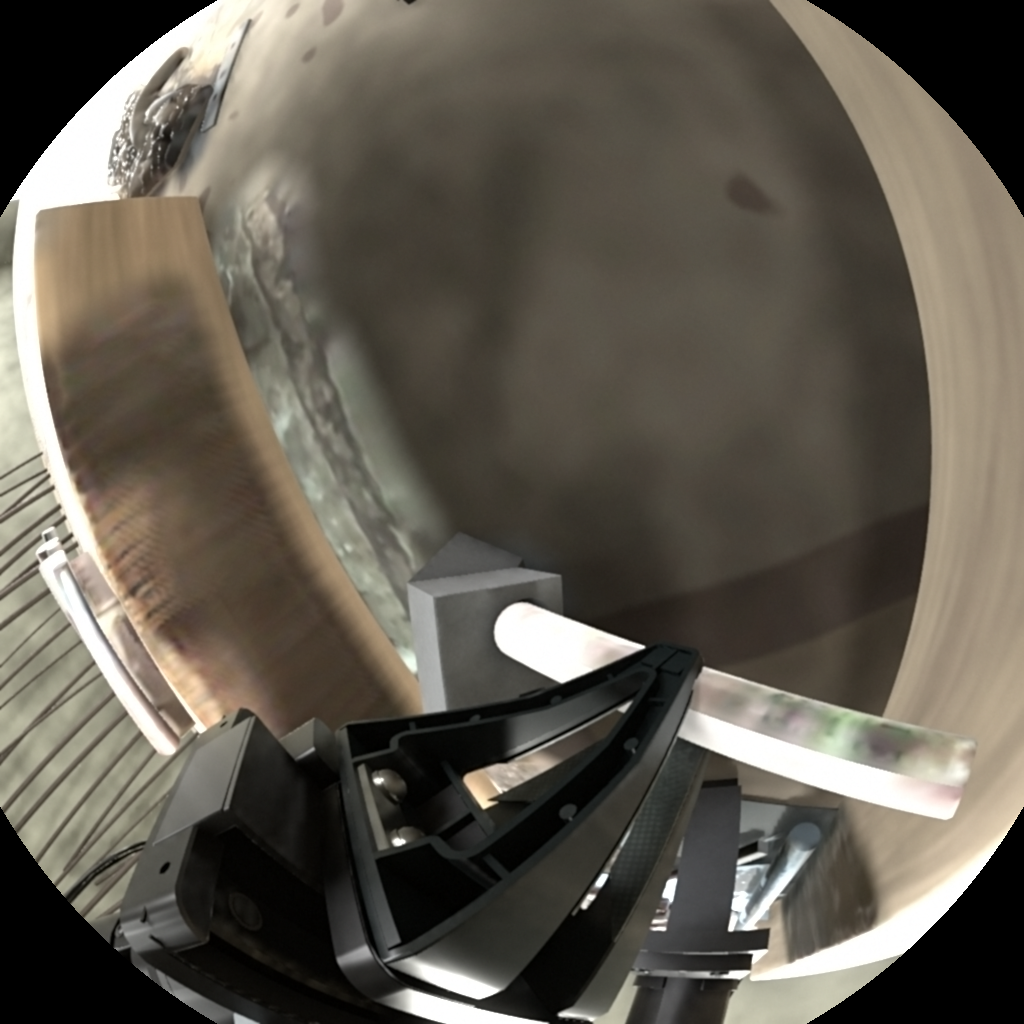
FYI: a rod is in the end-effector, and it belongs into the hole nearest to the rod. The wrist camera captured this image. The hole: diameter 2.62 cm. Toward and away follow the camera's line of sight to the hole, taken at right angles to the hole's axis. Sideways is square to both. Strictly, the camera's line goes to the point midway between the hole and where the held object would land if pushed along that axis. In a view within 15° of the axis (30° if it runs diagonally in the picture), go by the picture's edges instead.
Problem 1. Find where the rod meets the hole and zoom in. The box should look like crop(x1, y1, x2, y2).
crop(410, 510, 620, 720)
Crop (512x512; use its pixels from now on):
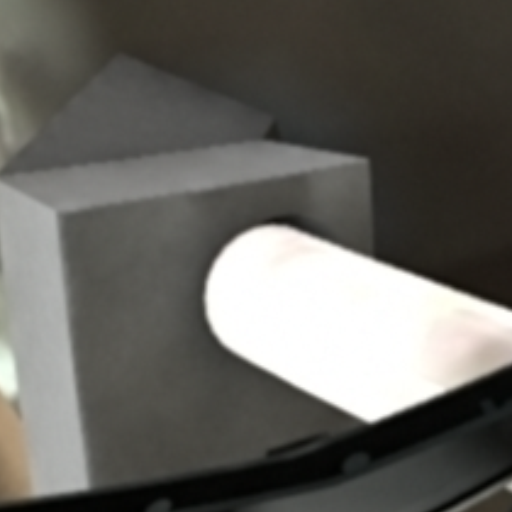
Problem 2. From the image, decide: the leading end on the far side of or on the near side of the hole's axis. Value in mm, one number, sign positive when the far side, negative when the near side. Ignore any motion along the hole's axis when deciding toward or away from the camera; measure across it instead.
-5.5
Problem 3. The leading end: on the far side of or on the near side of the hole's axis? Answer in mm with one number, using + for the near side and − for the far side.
5.5
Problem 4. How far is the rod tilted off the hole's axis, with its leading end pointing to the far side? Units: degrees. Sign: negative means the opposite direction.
5
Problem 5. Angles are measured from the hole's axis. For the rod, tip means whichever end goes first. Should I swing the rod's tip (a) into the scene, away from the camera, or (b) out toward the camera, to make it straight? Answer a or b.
b
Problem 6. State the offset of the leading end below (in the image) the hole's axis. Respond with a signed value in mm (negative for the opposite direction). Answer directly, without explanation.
2.5
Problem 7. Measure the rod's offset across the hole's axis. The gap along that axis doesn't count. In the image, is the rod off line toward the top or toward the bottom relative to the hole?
Toward the bottom
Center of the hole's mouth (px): (288, 285)
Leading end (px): (267, 292)
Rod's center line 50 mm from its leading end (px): (433, 366)
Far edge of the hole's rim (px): (342, 308)
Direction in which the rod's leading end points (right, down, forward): [-0.41, 0.06, 0.91]
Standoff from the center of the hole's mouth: 3.0 mm
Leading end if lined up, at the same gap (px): (297, 289)
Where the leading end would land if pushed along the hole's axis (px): (258, 288)
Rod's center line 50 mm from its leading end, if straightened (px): (458, 371)
